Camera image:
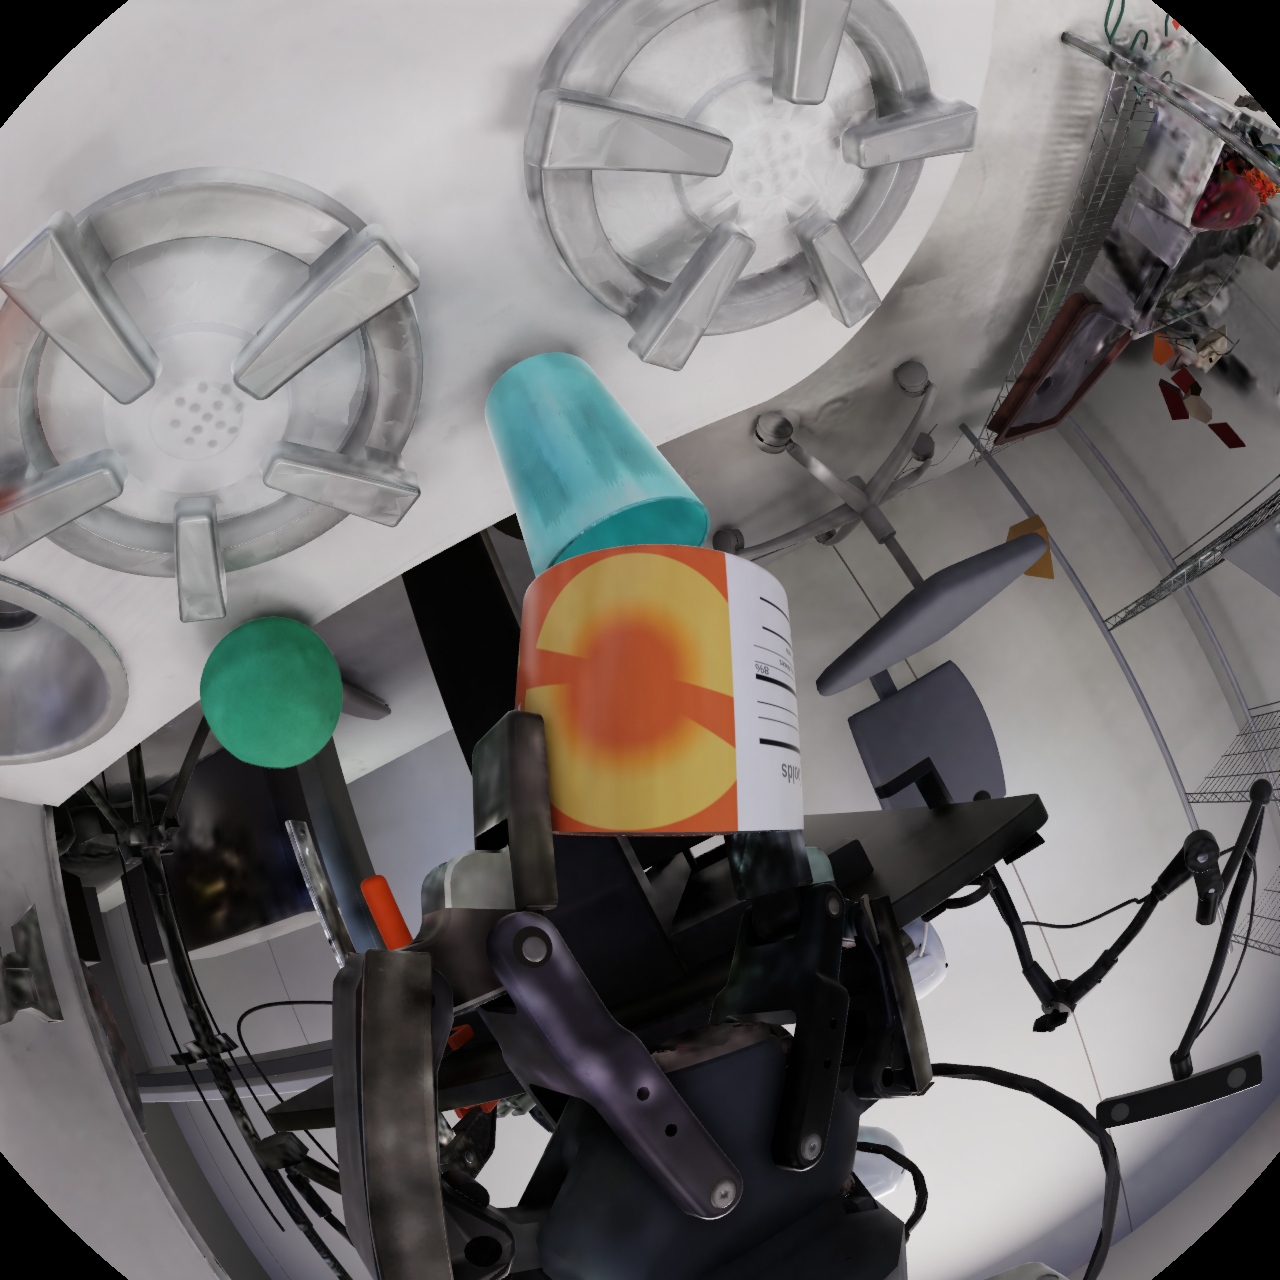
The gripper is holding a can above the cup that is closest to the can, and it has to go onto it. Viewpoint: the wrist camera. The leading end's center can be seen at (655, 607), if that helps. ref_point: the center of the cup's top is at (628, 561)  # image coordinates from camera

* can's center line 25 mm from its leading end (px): (655, 705)
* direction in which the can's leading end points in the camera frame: [0.00, -0.94, 0.35]
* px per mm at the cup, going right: 3.9
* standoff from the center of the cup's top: 15.0 mm
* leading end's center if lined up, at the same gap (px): (654, 609)
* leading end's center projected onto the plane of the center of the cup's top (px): (629, 560)
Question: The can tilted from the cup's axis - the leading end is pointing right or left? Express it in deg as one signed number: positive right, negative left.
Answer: 25
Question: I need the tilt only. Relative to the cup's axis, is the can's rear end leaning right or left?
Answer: left
